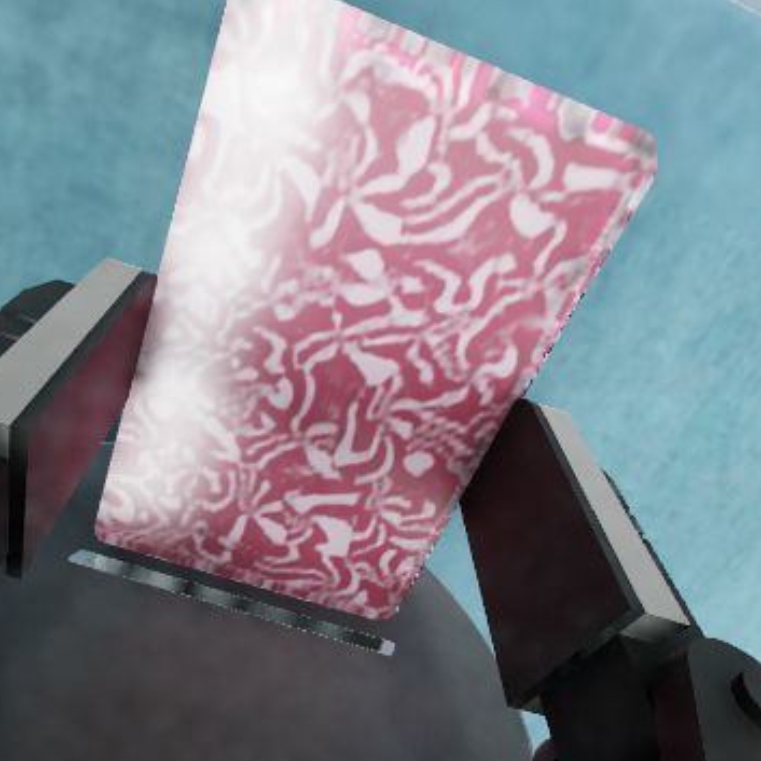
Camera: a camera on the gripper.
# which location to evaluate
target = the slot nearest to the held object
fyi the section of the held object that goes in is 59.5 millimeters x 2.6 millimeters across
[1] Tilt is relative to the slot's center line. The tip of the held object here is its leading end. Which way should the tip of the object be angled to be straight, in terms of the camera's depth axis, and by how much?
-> Toward the camera, 4°
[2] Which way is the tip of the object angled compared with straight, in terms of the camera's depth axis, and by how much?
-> Away from the camera, 4°
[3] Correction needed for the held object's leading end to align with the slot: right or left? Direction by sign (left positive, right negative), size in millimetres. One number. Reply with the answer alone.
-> 0
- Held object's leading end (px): [247, 583]
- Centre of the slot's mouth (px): [240, 603]
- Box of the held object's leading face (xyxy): [98, 538, 382, 624]
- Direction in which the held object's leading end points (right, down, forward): [-0.35, 0.87, 0.36]
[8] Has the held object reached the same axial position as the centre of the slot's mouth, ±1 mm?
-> No
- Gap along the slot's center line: 5 mm
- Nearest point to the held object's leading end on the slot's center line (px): [248, 583]
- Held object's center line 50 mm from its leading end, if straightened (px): [349, 342]
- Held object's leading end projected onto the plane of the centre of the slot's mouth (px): [238, 603]
